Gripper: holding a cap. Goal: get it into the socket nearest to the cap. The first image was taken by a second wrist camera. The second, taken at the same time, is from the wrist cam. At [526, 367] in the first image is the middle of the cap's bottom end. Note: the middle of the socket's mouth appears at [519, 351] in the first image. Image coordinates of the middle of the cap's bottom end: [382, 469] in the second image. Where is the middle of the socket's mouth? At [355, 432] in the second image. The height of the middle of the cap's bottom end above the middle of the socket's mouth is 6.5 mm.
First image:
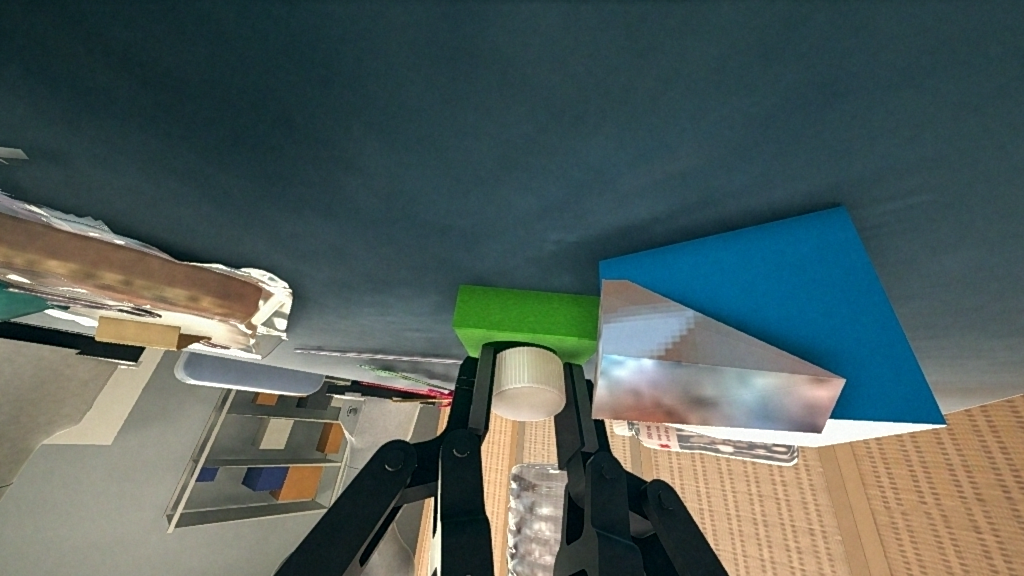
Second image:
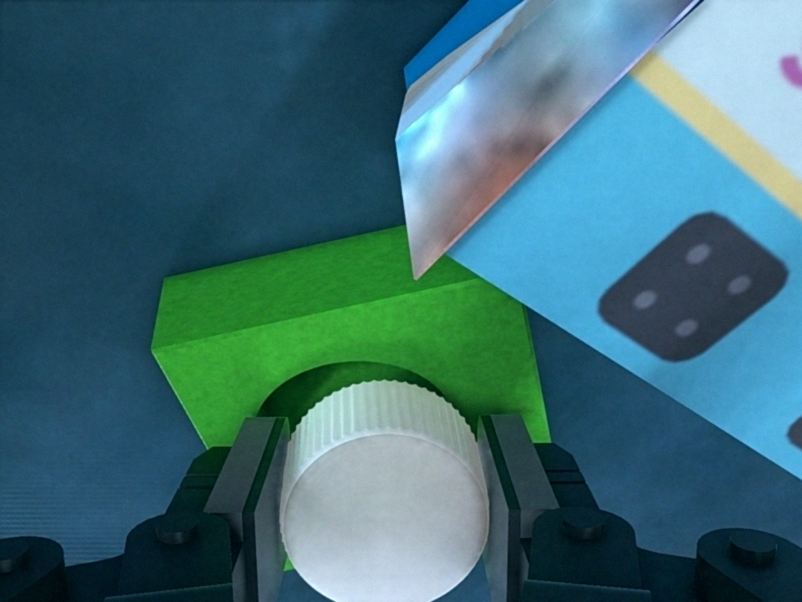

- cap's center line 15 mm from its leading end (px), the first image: [526, 399]
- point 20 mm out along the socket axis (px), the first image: [515, 398]
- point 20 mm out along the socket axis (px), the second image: [359, 531]
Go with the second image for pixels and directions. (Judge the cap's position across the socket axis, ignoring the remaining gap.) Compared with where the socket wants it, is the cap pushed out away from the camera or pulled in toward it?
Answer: Pushed out
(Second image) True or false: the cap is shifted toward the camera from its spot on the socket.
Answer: False
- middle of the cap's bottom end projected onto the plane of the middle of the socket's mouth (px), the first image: [527, 353]
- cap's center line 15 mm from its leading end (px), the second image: [385, 517]
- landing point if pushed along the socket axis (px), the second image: [380, 439]
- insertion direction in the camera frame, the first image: [0.09, -0.90, 0.42]
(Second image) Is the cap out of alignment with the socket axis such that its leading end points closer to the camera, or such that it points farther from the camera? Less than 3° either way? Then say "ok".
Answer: farther
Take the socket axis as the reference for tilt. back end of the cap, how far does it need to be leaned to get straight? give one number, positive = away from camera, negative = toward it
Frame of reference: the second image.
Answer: +22°
